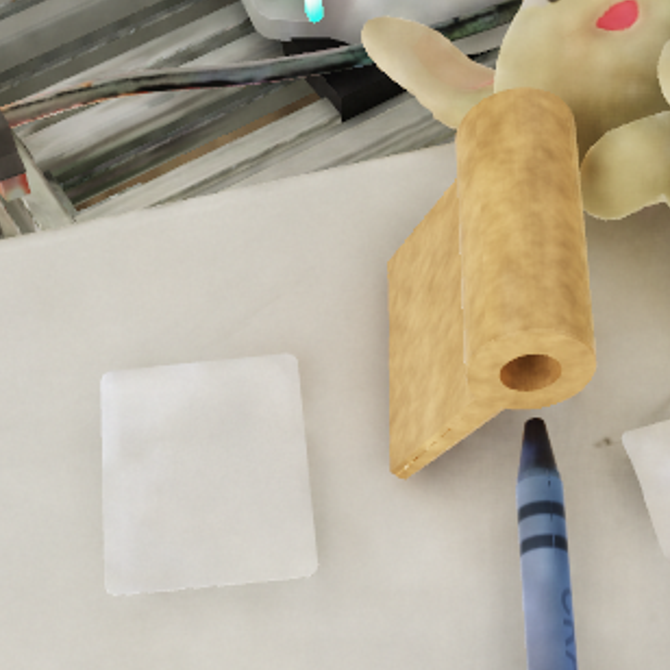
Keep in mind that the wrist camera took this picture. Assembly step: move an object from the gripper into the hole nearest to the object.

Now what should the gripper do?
Tilt the object's back end 3° toward the camera, pivoting on its leading end. Shift the object 8.4 mm toward the camera. Then slide it straight in.
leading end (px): (534, 421)
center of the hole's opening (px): (530, 373)
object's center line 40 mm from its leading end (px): (550, 640)
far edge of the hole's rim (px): (531, 391)
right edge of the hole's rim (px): (561, 369)
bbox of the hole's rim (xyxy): [499, 354, 561, 391]
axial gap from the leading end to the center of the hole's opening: 4.0 mm
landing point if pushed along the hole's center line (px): (533, 401)
